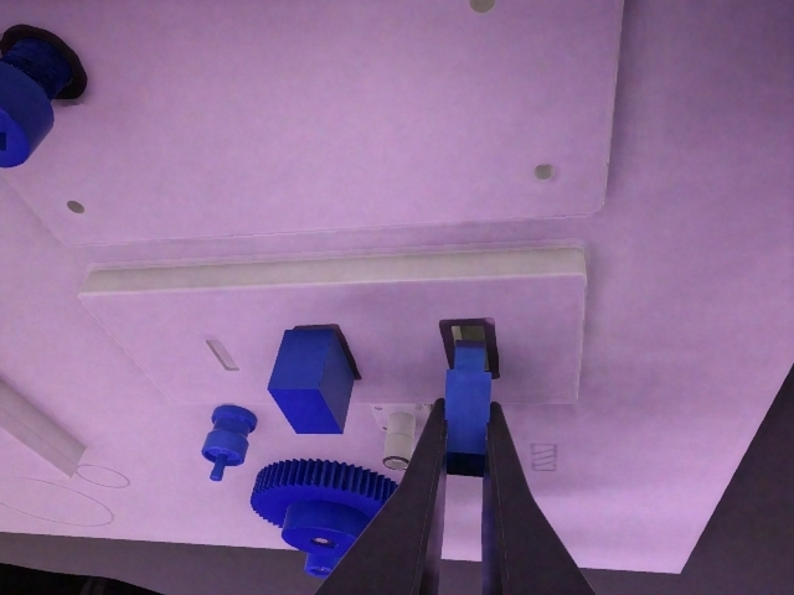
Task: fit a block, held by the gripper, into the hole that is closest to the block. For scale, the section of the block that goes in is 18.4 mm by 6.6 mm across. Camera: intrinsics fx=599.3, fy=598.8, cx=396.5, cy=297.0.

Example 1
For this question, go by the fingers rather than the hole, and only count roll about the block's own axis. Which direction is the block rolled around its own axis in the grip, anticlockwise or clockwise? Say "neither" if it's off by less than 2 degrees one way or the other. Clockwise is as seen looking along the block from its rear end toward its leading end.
neither
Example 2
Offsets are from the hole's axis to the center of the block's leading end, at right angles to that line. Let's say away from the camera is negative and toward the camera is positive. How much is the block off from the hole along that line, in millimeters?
-3.6 mm
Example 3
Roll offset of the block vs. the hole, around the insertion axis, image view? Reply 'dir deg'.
cw 7
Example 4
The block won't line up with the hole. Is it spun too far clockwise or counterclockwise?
It's spun 7° too far clockwise.
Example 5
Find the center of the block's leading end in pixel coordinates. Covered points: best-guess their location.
(469, 365)
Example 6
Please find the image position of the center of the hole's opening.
(471, 351)
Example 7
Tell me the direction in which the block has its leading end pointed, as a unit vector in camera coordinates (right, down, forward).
[0.12, -0.72, 0.68]
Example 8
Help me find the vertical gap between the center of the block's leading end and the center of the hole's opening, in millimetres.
1.6
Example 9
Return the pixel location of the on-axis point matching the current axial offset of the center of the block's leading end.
(470, 356)
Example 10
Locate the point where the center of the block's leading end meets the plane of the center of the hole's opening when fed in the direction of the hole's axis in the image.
(469, 359)
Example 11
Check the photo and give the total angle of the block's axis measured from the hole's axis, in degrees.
4
